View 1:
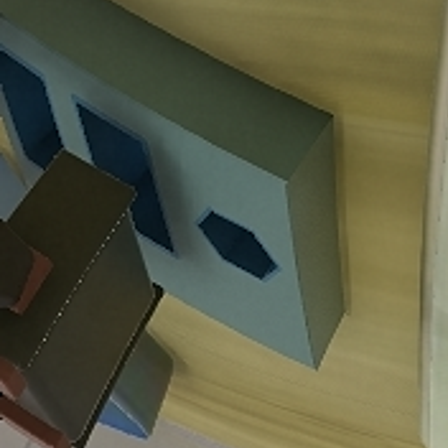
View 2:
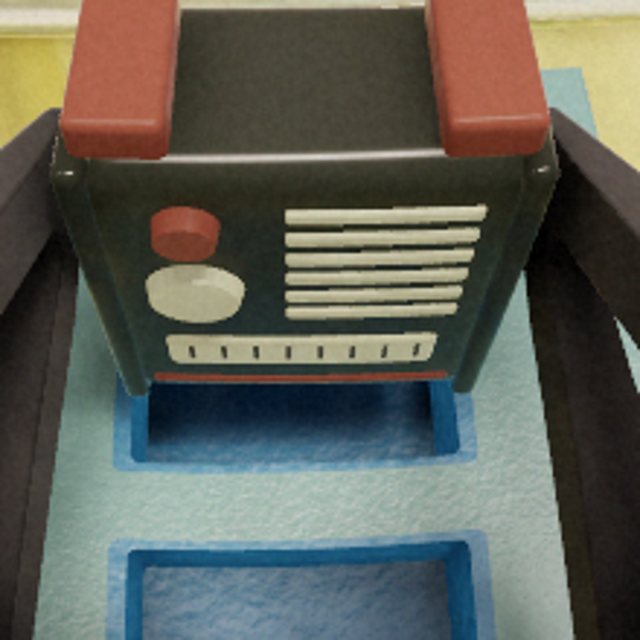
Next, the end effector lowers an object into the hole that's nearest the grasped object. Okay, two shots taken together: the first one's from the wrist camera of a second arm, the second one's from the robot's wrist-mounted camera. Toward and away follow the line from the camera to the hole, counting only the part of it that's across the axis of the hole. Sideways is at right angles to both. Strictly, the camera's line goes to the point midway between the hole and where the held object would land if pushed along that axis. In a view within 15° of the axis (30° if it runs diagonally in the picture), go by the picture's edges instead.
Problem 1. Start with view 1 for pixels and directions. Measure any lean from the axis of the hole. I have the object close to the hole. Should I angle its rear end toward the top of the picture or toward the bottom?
Top

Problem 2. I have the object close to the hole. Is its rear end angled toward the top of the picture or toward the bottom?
Bottom

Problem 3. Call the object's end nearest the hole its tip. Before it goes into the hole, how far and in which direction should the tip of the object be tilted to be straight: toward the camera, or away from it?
3° toward the camera

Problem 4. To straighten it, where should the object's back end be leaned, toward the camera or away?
It should be leaned away from the camera.

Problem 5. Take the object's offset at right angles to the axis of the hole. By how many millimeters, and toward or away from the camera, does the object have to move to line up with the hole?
2.3 mm away from the camera.

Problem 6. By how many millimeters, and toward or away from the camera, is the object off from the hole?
2.3 mm toward the camera.

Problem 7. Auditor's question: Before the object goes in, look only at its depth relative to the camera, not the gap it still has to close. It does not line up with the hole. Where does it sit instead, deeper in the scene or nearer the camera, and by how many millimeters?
Nearer the camera, 2.3 mm

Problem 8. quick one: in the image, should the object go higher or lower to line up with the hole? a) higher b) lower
a

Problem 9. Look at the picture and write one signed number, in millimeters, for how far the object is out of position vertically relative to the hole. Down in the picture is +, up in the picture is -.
+4.9 mm
